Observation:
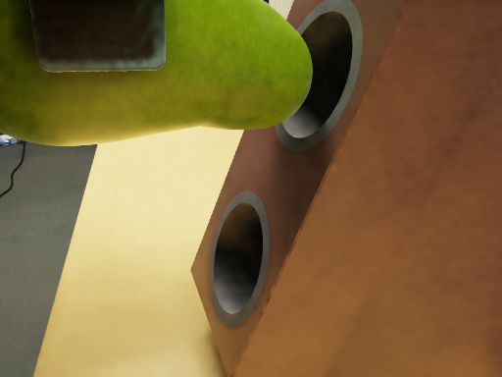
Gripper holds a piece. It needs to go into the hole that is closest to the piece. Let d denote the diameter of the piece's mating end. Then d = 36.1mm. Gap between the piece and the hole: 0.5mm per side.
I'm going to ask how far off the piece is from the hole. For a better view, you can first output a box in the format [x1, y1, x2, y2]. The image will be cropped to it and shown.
[140, 0, 410, 270]
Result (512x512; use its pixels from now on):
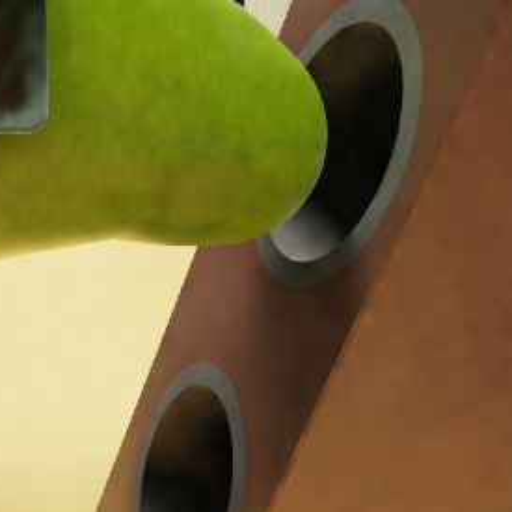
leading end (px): [303, 168]
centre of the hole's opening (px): [327, 142]
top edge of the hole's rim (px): [367, 20]
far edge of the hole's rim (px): [276, 128]
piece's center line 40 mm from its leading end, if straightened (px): [54, 91]
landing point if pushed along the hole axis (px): [316, 172]

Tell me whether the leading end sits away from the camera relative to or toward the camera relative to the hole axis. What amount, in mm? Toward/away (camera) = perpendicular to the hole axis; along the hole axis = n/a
away, 0.2 mm

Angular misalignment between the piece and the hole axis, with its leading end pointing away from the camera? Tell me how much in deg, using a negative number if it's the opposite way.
1

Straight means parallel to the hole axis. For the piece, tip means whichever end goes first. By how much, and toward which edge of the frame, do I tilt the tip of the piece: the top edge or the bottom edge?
3° toward the top edge

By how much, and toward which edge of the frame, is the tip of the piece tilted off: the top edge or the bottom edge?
3° toward the bottom edge
